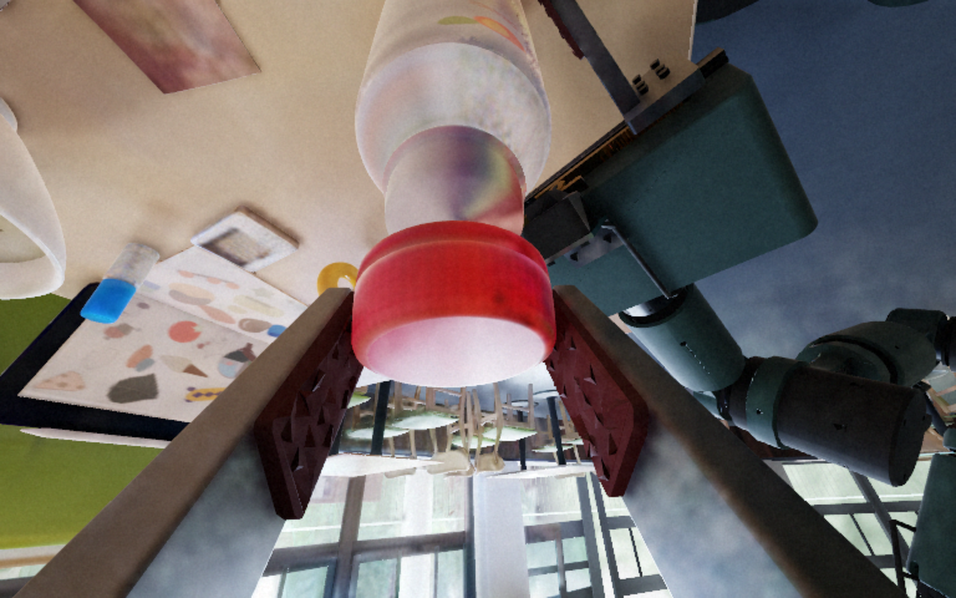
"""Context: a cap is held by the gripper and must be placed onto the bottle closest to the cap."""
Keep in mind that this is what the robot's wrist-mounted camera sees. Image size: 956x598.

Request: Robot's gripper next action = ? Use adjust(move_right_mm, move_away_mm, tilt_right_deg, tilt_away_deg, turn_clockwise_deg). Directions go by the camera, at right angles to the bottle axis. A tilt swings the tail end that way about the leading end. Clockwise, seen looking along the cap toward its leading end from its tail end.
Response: adjust(0.1, 1.5, -1, 0, 0)
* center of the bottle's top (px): (455, 228)
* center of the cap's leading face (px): (454, 286)
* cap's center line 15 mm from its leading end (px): (456, 348)
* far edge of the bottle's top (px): (455, 271)
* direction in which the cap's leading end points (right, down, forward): [-0.06, -0.84, 0.53]
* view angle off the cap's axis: 55 degrees
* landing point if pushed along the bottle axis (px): (454, 224)
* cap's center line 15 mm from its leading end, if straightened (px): (454, 348)
